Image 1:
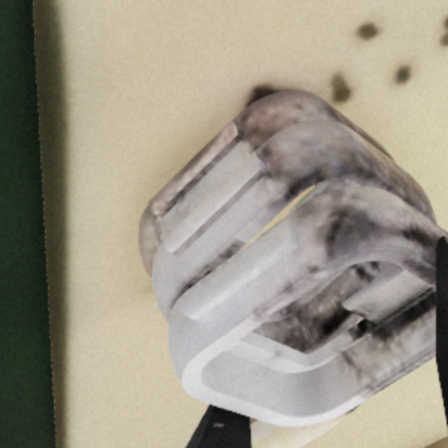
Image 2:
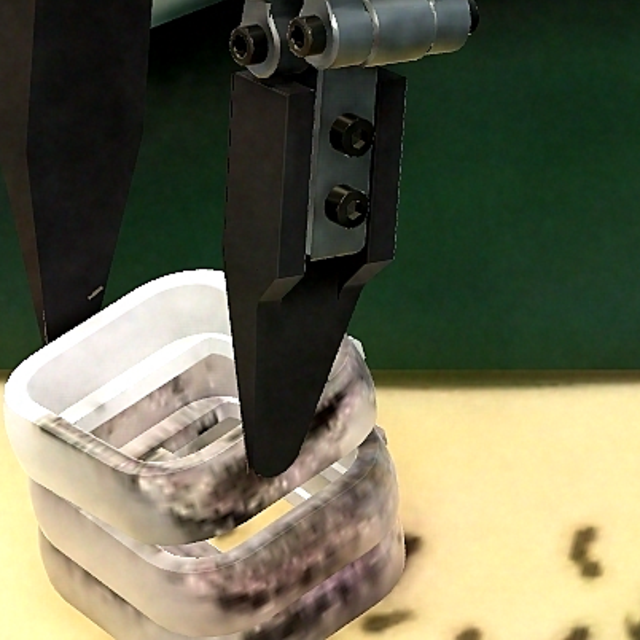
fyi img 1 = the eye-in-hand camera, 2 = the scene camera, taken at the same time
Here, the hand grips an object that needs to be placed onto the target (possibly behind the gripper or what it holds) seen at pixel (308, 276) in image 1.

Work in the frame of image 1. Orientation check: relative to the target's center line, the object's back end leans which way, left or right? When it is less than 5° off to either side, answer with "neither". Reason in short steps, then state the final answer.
Leading end at (320, 291)
10 mm back along its center line: (334, 339)
If it were straight, that would be at (340, 335)
The difference has a component of 7.3 px left
At about 5.84 px/mm, that's 7.3 / 5.84 = 1.2 mm
Its back end leans asin(1.2 / 10) = 7° that way, so its leading end points right
=> Left

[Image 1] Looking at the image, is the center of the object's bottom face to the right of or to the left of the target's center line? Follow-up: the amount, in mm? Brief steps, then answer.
Leading end at (320, 291), target at (308, 276)
Gap along the axis ≈ 3.9 mm
Pushed straight on, it lands at (313, 275)
Its miss has a component of 4.5 px right
Scale that way ≈ 5.4 px/mm
Offset = 4.5 / 5.4 = 0.8 mm
=> Right, 0.8 mm

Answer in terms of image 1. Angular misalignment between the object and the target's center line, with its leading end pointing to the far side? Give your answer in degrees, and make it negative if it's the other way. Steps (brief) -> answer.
Leading end at (320, 291)
10 mm back along its center line: (334, 339)
If it were straight, that would be at (340, 335)
The difference has a component of 1.9 px to the far side
At about 3.33 px/mm, that's 1.9 / 3.33 = 0.6 mm
Its back end leans asin(0.6 / 10) = 3° that way, so its leading end points to the near side
=> -3
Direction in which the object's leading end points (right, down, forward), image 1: [-0.22, -0.63, 0.74]
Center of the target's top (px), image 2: (203, 450)
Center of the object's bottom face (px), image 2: (196, 434)
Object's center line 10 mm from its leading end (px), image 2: (178, 378)
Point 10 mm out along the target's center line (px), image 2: (190, 398)
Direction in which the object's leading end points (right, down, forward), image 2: [0.28, 0.82, 0.50]
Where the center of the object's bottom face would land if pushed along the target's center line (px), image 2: (201, 454)

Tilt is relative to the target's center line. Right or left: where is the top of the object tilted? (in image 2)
left

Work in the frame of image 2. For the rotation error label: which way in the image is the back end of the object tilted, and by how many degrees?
Left, 4°
